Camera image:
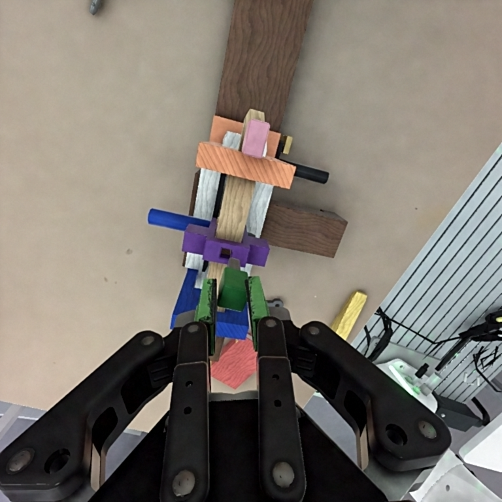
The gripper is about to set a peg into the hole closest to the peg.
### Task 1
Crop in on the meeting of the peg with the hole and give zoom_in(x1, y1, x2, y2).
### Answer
zoom_in(170, 200, 270, 300)
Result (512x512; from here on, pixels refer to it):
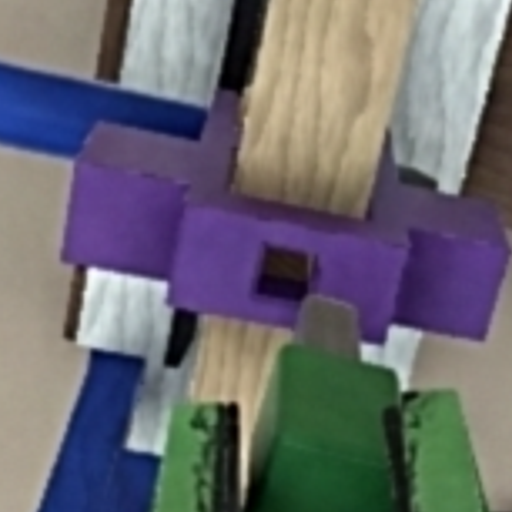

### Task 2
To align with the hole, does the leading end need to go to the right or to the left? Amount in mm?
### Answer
6 mm left

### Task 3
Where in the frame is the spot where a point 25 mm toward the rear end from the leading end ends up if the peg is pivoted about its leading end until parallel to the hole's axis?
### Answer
[324, 395]

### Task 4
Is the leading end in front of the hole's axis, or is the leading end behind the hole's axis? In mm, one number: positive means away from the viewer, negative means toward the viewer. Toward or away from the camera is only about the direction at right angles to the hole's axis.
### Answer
-2

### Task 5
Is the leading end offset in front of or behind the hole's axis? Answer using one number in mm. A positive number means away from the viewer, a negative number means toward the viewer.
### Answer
-2

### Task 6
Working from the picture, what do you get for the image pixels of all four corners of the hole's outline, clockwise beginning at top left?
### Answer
[263, 244], [321, 256], [309, 308], [252, 297]

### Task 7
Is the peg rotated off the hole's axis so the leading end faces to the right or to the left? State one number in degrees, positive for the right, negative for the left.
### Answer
0

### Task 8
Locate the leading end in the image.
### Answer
[323, 312]

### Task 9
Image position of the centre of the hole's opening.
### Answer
[286, 277]

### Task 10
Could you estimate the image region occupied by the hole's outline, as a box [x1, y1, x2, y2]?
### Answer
[252, 244, 321, 308]

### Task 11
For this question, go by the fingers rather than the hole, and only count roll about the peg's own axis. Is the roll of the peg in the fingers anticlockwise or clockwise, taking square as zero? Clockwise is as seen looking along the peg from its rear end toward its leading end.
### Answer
clockwise

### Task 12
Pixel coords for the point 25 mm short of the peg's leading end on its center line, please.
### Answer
[324, 393]

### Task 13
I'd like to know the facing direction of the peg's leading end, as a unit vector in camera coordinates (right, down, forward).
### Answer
[-0.07, -0.38, 0.92]
